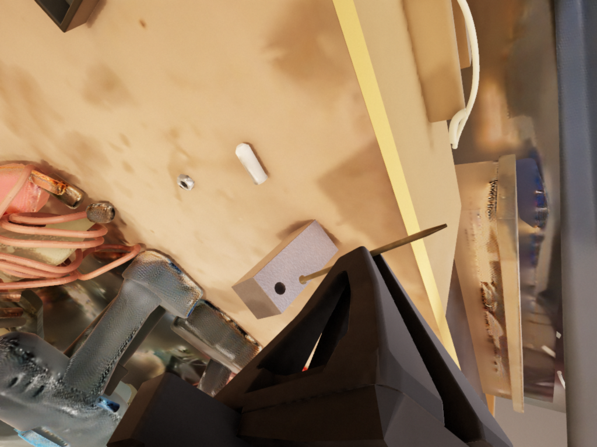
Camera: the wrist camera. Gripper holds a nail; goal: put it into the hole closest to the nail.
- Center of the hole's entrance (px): (280, 288)
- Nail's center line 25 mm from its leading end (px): (337, 266)
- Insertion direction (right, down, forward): [-0.54, 0.33, 0.77]
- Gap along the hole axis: 22.0 mm
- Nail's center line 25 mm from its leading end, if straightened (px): (332, 269)
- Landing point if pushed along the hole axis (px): (280, 287)
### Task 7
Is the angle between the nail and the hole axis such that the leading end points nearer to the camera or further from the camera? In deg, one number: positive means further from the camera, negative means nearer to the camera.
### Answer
-8
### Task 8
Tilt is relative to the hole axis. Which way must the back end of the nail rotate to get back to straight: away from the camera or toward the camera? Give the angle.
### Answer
Toward the camera, 8°
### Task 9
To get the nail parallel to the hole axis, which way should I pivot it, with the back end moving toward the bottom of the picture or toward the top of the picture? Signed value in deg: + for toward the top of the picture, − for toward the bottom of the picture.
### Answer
-1
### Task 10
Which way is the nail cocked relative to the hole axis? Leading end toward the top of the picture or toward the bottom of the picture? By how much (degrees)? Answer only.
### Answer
Down, 1°
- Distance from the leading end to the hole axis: 0.2 mm
